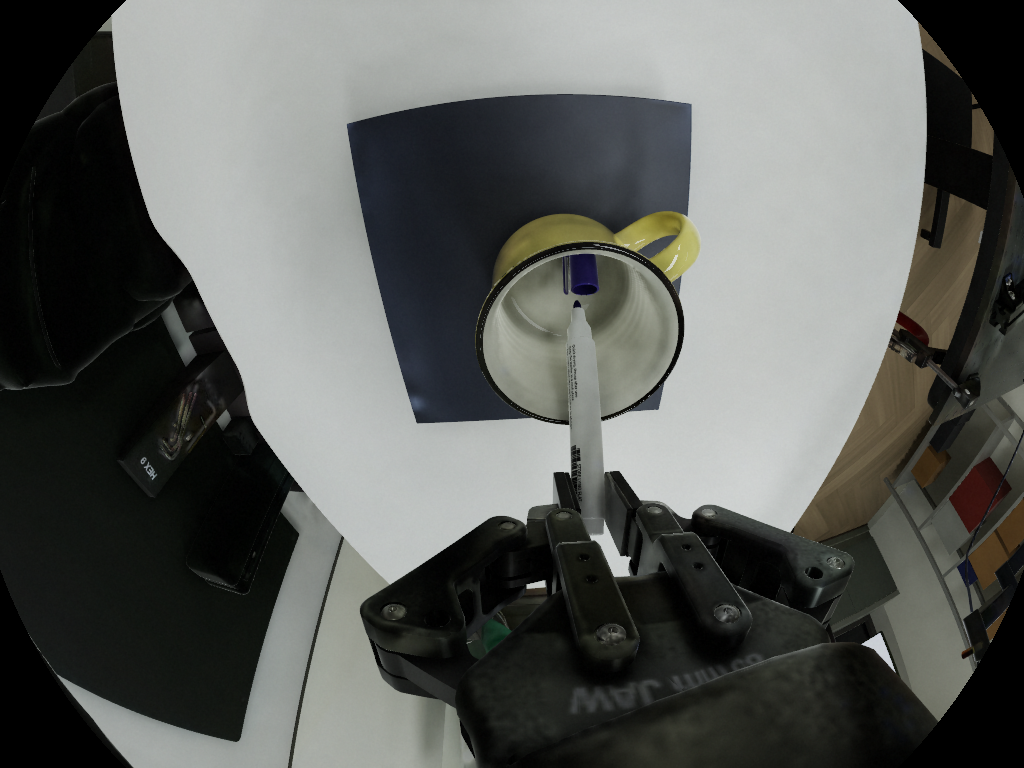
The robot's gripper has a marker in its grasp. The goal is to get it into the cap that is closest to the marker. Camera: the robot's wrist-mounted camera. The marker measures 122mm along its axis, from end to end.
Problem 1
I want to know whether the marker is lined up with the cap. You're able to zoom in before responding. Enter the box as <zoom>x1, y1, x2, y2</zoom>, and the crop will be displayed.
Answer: <zoom>530, 260, 630, 360</zoom>
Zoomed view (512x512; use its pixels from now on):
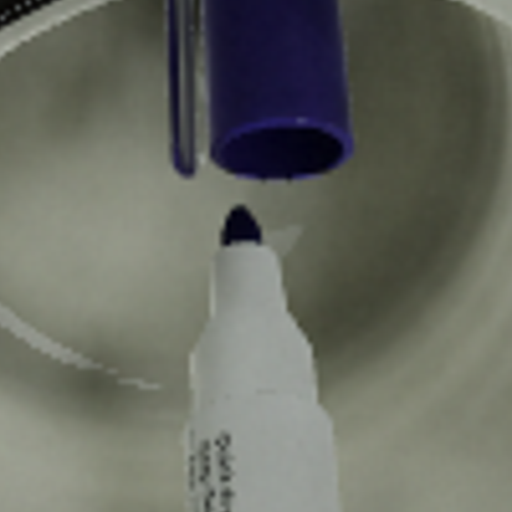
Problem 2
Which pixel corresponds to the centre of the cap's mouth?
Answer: (282, 152)
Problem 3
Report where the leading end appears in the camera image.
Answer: (238, 207)
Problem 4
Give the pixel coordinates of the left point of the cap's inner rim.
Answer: (220, 156)
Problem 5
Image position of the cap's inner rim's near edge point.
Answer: (281, 125)
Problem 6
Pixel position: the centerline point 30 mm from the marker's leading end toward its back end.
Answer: (258, 445)
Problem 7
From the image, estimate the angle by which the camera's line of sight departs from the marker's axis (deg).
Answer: 52 deg
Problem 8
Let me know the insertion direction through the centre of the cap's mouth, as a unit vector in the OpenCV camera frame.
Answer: [0.00, -0.98, 0.19]
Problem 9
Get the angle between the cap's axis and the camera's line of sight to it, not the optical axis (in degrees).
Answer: 65 deg
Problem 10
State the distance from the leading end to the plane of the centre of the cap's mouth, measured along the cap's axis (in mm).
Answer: 4.9 mm
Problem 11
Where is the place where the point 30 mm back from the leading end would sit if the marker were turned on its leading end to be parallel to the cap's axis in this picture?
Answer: (252, 476)
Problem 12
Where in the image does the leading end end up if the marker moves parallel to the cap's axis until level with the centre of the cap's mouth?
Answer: (236, 166)
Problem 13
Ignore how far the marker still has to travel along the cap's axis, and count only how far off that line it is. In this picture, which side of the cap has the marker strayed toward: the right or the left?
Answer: It has strayed toward the left.
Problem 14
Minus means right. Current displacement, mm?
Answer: 5.0 mm
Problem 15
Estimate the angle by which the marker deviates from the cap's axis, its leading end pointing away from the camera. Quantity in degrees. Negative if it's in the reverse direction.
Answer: +15
